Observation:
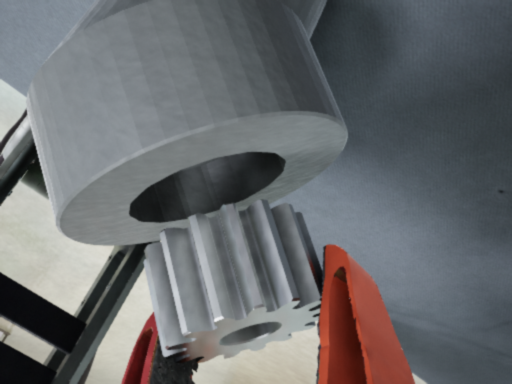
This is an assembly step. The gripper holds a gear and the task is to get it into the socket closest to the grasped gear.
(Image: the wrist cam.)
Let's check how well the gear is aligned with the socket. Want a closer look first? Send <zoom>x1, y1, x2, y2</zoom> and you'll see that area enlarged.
<zoom>80, 80, 370, 370</zoom>
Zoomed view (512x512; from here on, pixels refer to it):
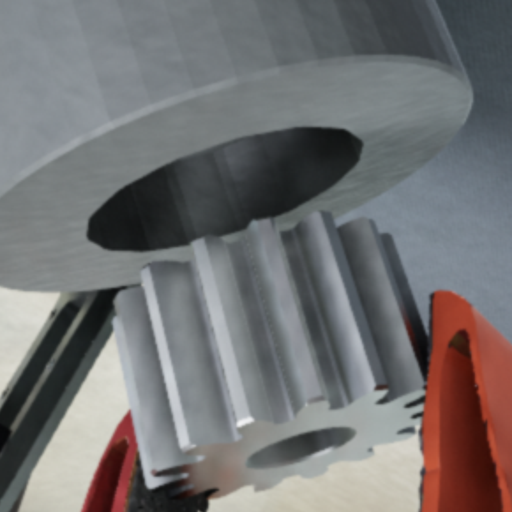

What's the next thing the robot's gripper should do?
Swing the gear's back end 3 deg to the right and 10 deg away from the viewer, pivoting on its leading end. Then guide it straight in.
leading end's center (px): (254, 282)
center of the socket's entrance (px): (227, 194)
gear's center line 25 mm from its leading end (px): (300, 446)
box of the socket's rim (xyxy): [87, 127, 362, 251]
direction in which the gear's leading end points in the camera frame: [-0.27, -0.86, 0.44]
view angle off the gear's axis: 68 deg
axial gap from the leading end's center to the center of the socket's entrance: 0.0141 m
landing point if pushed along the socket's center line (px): (225, 195)
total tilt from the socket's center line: 10 deg
